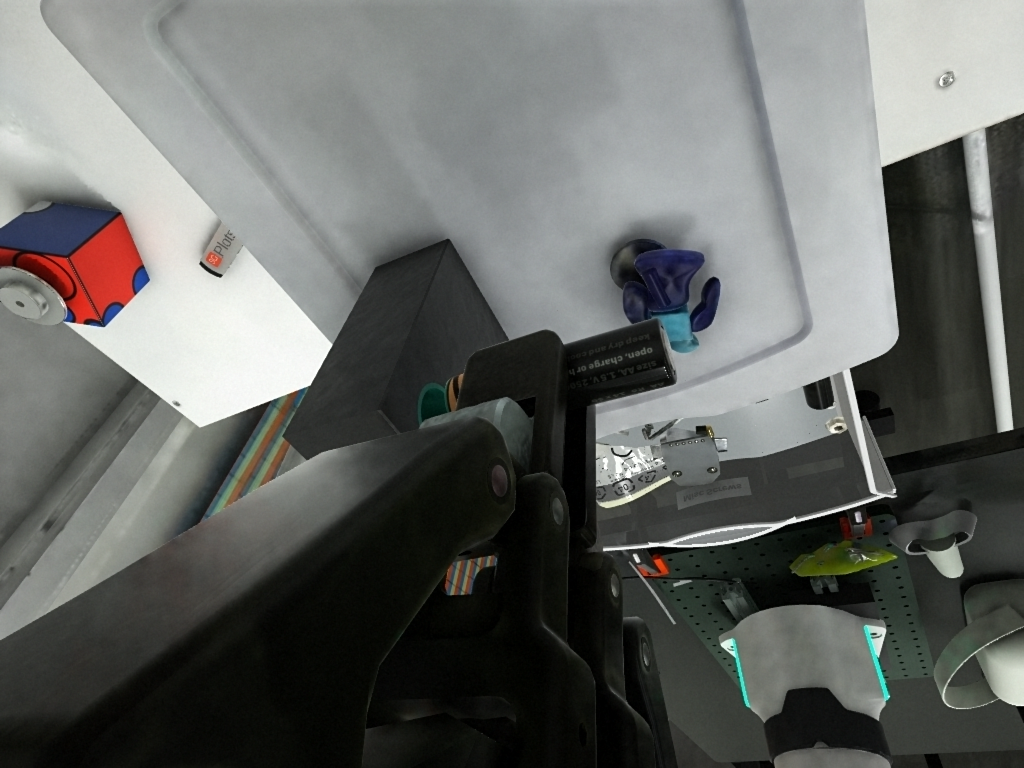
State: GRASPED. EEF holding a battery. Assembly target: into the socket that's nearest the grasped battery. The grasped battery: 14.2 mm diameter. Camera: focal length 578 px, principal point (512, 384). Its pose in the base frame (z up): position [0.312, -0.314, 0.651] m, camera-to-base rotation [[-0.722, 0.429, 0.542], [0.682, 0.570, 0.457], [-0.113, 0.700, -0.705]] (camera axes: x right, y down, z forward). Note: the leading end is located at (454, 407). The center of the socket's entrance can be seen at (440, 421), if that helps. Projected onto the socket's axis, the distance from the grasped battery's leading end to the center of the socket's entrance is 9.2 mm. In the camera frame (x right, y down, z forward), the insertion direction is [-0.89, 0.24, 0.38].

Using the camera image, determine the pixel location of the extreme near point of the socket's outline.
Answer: (423, 426)
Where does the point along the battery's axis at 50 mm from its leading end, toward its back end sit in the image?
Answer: (665, 350)
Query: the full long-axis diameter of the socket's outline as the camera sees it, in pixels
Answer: 69 px
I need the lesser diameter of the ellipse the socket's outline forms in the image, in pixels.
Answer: 35 px
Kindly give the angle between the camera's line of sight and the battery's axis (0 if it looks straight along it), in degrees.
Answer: 62°
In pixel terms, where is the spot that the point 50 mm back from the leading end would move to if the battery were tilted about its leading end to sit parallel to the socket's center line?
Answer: (665, 352)
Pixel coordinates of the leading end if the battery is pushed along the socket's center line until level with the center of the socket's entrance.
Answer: (421, 416)
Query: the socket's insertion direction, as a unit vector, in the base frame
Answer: [0.95, -0.30, 0.00]
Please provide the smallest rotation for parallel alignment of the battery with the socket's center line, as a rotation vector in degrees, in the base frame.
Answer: [0, 1, 0]
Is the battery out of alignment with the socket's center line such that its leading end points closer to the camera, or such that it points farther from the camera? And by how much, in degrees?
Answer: Closer, 1°
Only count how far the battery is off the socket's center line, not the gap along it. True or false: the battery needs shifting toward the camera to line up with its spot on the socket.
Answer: False
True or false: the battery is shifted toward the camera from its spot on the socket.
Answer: True
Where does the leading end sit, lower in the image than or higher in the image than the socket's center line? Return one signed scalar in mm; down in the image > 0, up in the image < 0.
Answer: -2.5
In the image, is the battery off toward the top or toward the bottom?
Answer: Top
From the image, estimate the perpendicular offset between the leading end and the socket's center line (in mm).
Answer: 8.7 mm
